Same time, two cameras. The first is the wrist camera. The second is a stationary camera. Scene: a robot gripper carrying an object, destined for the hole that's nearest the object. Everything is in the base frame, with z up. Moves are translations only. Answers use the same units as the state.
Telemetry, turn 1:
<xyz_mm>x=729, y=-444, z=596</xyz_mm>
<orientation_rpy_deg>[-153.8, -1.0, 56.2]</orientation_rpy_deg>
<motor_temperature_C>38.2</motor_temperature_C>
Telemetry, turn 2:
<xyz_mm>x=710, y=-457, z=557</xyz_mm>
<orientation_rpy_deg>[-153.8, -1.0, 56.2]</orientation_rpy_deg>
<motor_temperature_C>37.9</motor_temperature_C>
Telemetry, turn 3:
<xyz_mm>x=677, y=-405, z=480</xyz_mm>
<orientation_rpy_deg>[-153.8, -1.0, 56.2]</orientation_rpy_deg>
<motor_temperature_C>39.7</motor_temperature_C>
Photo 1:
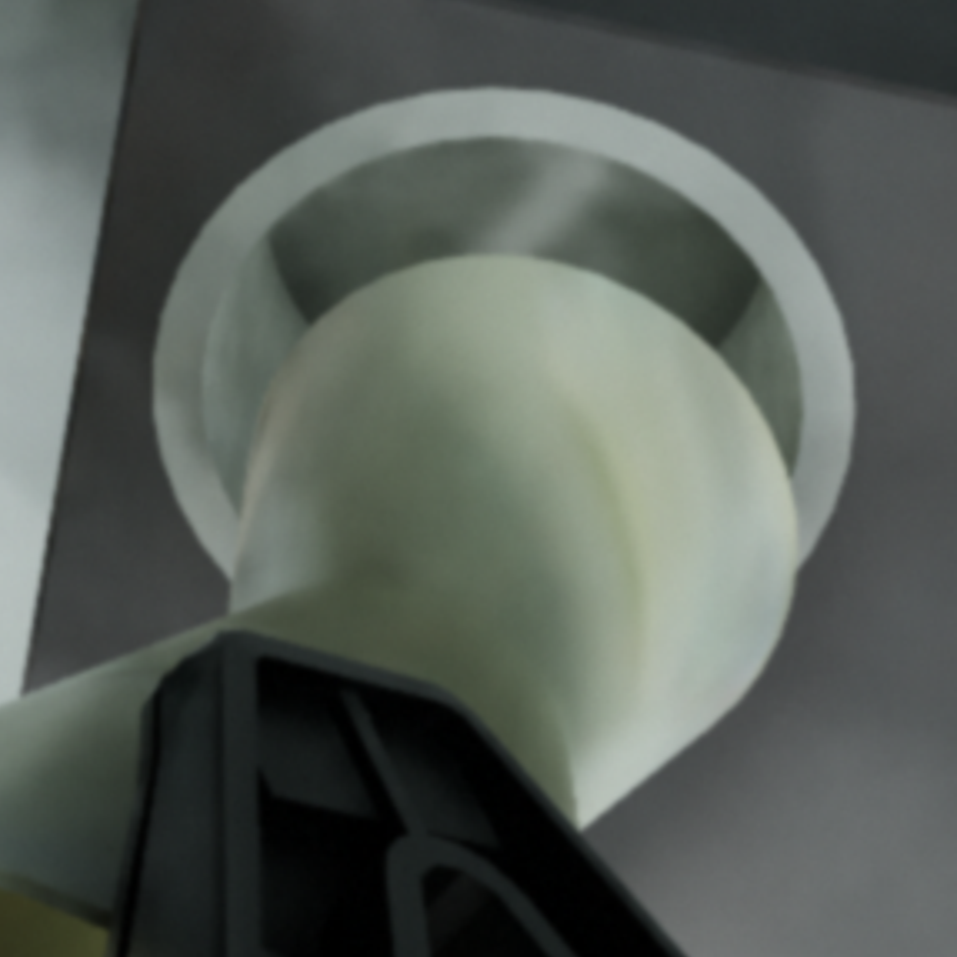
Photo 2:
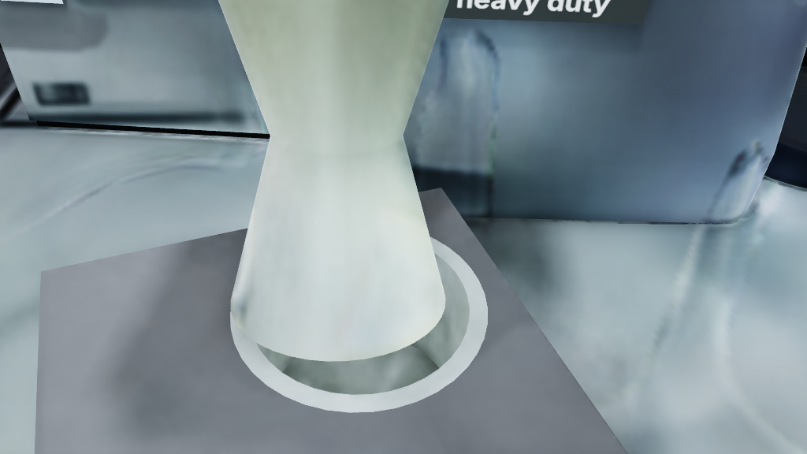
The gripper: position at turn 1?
x=729, y=-444, z=596
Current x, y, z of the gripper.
x=677, y=-405, z=480
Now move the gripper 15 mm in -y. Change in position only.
x=0, y=-15, z=0
